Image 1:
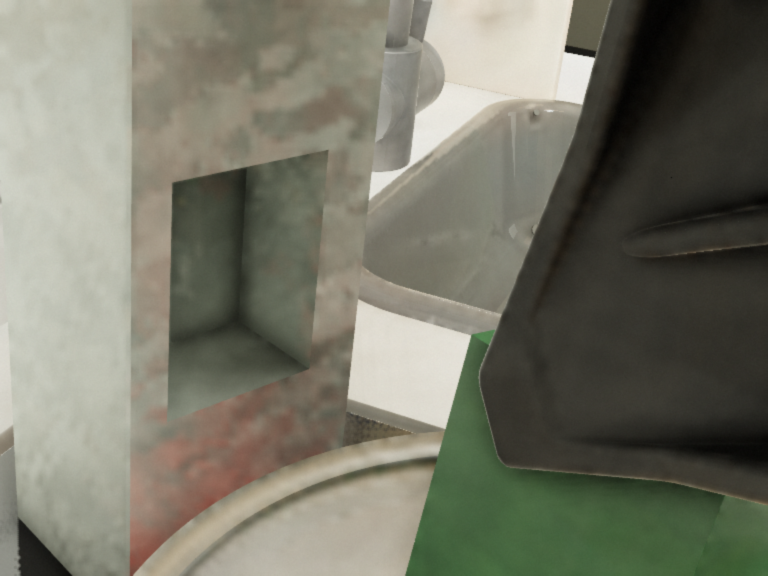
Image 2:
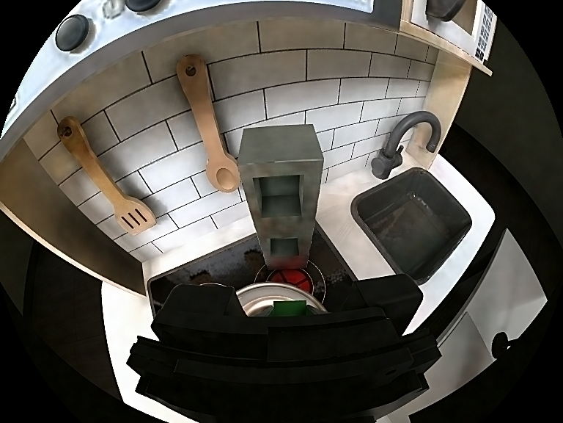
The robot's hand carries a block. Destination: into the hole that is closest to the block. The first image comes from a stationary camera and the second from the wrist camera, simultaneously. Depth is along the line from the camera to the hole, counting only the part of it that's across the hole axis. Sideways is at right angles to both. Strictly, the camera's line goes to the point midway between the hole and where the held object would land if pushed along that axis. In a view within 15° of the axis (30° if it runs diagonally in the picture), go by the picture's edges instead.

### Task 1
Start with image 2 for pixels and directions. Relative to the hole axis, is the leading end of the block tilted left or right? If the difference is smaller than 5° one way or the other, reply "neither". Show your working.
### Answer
Leading end at (287, 304)
10 mm back along its center line: (287, 314)
If it were straight, that would be at (287, 314)
The difference has a component of 0.2 px left
At about 1.14 px/mm, that's 0.2 / 1.14 = 0.2 mm
Its tail end leans asin(0.2 / 10) = 1° that way, so its leading end points right
=> neither

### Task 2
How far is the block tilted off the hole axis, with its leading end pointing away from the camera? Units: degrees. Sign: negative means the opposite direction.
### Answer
-1

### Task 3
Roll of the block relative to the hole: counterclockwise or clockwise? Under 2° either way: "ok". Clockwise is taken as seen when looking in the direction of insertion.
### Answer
Clockwise

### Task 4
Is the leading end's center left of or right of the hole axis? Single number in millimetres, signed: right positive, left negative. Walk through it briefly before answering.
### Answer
Leading end at (287, 304), hole at (284, 247)
Gap along the axis ≈ 57.1 mm
Pushed straight in, it lands at (284, 247)
Its miss has a component of 0.2 px right
Scale that way ≈ 0.99 px/mm
Offset = 0.2 / 0.99 = 0.2 mm
=> 0.2

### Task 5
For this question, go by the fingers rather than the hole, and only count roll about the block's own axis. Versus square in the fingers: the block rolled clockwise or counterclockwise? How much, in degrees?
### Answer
7° clockwise

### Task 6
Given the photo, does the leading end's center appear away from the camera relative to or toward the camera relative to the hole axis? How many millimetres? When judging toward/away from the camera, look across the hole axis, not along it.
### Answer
0.1 mm toward
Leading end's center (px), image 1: (500, 445)
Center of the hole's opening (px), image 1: (248, 285)
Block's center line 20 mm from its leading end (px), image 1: (615, 524)
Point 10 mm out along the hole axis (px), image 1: (285, 309)
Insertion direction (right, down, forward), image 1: [-0.68, -0.39, 0.62]
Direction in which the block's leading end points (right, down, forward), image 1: [-0.67, -0.41, 0.62]
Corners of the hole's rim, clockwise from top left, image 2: (266, 238), (300, 236), (299, 255), (270, 257)
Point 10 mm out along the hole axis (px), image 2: (284, 257)
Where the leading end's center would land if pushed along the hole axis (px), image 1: (249, 284)
